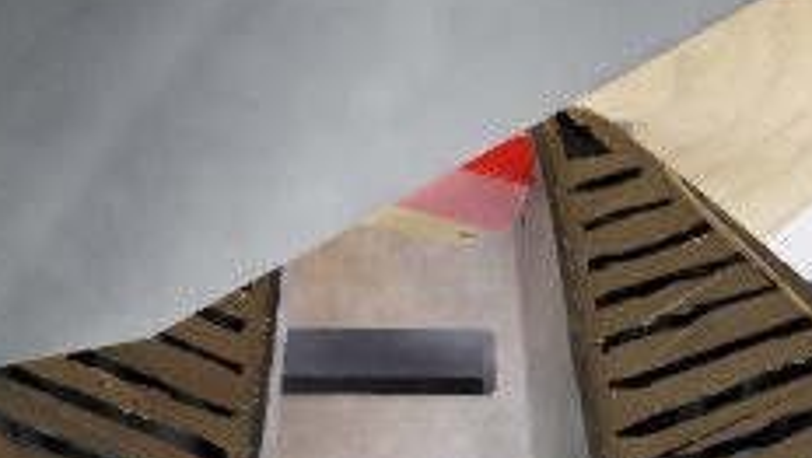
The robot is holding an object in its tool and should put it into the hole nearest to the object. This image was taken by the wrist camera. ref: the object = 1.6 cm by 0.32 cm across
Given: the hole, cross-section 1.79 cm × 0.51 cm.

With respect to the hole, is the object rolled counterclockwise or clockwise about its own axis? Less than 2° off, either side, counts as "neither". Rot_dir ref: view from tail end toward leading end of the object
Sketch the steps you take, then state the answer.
Across its leading end, its midline runs from (319, 195) to (463, 232)
Matched to the hole, that would run from (317, 213) to (465, 215)
So it's rolled about 14° clockwise
Answer: Clockwise
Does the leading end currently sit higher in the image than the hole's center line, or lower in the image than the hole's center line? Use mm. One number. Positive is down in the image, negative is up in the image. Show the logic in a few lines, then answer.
Leading end at (391, 214), hole at (376, 361)
Gap along the axis ≈ 9.7 mm
Pushed straight in, it lands at (389, 249)
Its miss has a component of 112.2 px up in the image
Scale that way ≈ 12.79 px/mm
Offset = 112.2 / 12.79 = 8.8 mm
Answer: -8.8
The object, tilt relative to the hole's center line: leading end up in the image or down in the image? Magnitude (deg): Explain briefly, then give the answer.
Leading end at (391, 214)
10 mm back along its center line: (398, 187)
If it were straight, that would be at (394, 174)
The difference has a component of 12.7 px down in the image
At about 13.8 px/mm, that's 12.7 / 13.8 = 0.9 mm
Its tail end leans asin(0.9 / 10) = 5° that way, so its leading end points up in the image
Answer: Up, 5°
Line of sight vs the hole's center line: 13°
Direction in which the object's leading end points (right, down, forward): [-0.01, 0.24, 0.97]
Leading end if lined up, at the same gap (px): (378, 331)
